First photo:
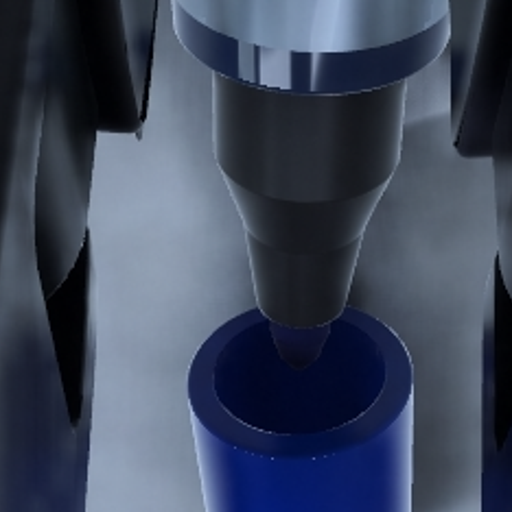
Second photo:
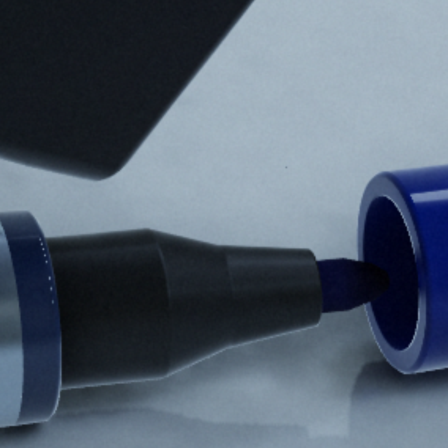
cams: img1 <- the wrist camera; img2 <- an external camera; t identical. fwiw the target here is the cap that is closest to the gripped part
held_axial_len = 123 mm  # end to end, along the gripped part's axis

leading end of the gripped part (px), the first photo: (298, 365)
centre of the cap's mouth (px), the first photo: (299, 371)
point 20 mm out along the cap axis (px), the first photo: (284, 165)
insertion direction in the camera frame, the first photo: [0.05, 0.79, 0.61]
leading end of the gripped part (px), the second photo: (389, 279)
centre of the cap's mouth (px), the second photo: (391, 273)
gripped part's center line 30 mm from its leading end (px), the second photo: (49, 313)
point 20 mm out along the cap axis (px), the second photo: (171, 303)
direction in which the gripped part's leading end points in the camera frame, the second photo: [0.95, -0.09, 0.31]
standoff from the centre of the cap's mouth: 0.1 mm
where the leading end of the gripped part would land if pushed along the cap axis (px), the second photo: (391, 279)
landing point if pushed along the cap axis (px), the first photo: (298, 366)

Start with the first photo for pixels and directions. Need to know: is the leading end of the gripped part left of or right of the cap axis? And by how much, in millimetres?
0.0 mm

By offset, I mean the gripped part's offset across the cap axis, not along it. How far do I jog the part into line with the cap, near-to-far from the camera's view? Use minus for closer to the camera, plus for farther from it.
-0.6 mm

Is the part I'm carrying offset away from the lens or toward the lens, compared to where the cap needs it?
It's offset away from the lens.

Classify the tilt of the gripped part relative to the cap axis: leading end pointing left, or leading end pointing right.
left
